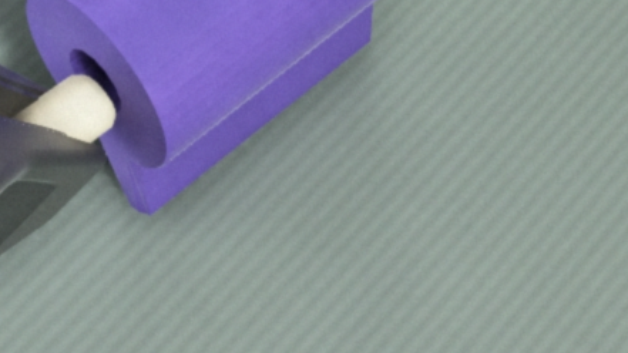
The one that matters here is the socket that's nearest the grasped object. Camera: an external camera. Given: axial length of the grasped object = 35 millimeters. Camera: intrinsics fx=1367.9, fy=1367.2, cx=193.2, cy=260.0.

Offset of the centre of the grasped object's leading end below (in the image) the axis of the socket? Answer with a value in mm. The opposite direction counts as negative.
1.8
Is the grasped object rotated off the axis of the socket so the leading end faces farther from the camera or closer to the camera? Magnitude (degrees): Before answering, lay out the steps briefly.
Leading end at [100, 95]
10 mm back along its center line: [37, 141]
If it were straight, that would be at [38, 142]
The difference has a component of 0.1 px farther from the camera
At about 2.25 px/mm, that's 0.1 / 2.25 = 0.0 mm
Its back end leans asin(0.0 / 10) = 0° that way
Answer: 0 degrees
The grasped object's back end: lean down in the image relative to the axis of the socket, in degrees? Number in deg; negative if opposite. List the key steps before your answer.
Leading end at [100, 95]
10 mm back along its center line: [37, 141]
If it were straight, that would be at [38, 142]
The difference has a component of 1.2 px up in the image
At about 8.36 px/mm, that's 1.2 / 8.36 = 0.1 mm
Its back end leans asin(0.1 / 10) = 1° that way, so its leading end points down in the image
Answer: -1
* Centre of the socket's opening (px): [95, 81]
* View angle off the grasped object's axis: 71 degrees
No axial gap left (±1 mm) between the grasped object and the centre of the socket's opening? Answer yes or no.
Yes
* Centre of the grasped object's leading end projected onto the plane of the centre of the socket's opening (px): [104, 92]
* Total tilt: 1 degree
